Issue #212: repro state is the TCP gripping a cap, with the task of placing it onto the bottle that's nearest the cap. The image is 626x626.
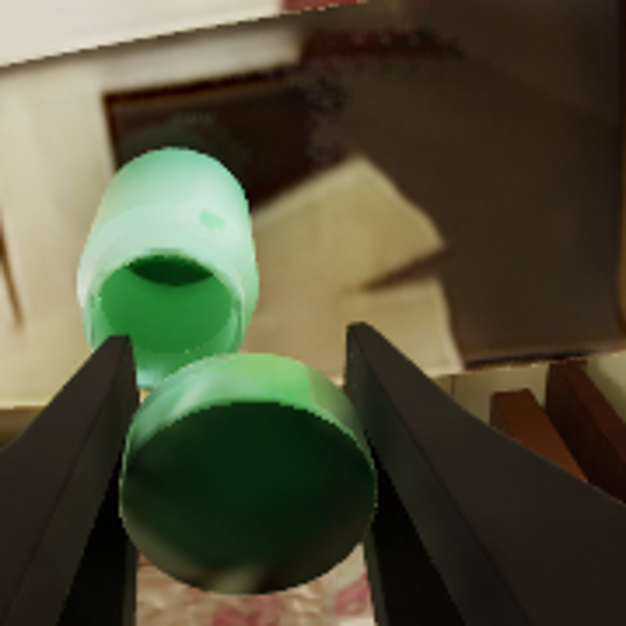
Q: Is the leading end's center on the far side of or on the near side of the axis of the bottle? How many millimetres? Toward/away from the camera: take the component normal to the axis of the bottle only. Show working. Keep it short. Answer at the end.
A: Leading end at (245, 452), bottle at (163, 324)
Gap along the axis ≈ 27.7 mm
Pushed straight on, it lands at (237, 347)
Its miss has a component of 21.9 px to the far side
Scale that way ≈ 5.86 px/mm
Offset = 21.9 / 5.86 = 3.7 mm
Final answer: Far side, 3.7 mm
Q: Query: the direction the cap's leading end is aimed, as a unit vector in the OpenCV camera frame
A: [-0.06, -0.34, 0.94]
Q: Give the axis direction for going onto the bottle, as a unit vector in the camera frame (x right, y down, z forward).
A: [-0.06, -0.33, 0.94]
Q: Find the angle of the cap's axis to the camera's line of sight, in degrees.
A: 36°
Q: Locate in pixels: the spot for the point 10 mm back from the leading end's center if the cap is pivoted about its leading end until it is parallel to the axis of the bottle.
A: (249, 503)
